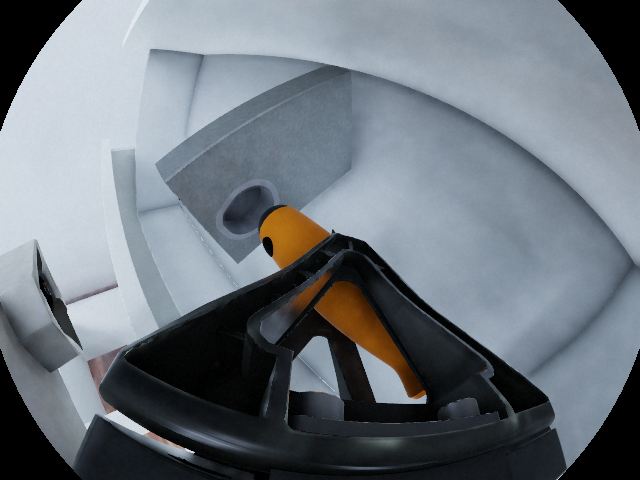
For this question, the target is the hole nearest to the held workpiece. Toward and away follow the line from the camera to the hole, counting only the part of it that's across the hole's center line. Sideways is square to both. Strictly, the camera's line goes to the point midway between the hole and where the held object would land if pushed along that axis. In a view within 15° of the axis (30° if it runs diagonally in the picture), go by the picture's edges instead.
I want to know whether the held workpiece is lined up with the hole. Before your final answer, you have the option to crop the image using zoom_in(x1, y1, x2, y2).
zoom_in(160, 80, 460, 380)
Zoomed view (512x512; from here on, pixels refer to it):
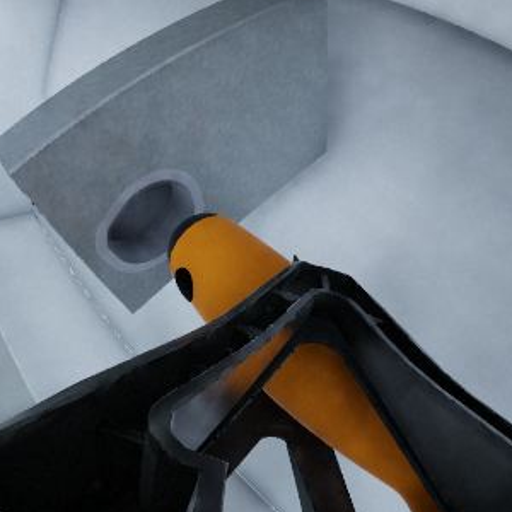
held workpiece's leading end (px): [193, 239]
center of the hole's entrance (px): [153, 223]
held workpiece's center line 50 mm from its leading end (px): [316, 361]
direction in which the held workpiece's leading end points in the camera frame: [-0.64, -0.57, 0.51]
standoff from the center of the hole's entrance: 12 mm
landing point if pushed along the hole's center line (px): [169, 217]
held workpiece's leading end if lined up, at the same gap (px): [176, 246]
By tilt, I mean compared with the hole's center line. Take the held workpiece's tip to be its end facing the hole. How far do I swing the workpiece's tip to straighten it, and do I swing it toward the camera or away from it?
7°, toward the camera
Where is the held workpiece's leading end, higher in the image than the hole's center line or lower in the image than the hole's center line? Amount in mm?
higher, 5 mm
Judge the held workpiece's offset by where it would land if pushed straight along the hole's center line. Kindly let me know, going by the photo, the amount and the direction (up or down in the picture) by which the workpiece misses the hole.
Up, 5 mm
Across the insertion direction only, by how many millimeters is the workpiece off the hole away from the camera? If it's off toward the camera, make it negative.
+4 mm
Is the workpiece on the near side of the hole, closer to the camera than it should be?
No
